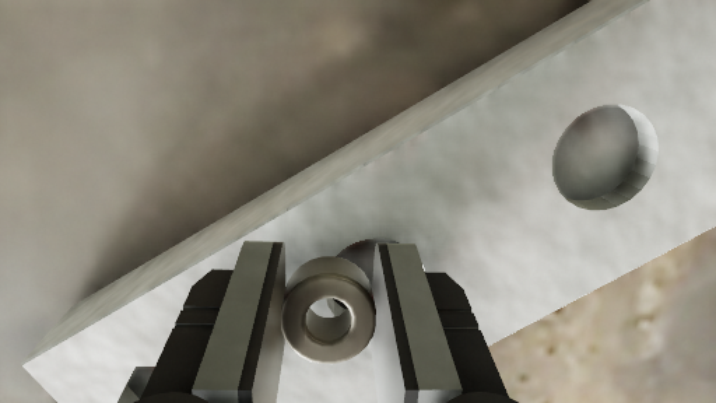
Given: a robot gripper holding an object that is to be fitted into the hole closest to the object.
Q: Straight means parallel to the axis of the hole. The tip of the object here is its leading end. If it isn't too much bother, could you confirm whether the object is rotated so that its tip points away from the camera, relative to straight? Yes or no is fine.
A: Yes
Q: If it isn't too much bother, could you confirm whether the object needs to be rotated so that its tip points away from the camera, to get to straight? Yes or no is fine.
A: No
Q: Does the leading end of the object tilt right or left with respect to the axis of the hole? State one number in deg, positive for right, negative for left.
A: 0
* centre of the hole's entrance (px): x=375, y=286
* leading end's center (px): x=328, y=297
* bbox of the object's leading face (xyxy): [284, 255, 372, 337]
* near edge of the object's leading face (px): x=323, y=255
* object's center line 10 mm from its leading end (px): x=328, y=319
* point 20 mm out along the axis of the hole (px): x=388, y=344
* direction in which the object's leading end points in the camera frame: [-0.05, -0.21, 0.98]
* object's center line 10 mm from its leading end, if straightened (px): x=329, y=324
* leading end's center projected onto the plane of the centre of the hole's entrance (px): x=328, y=291
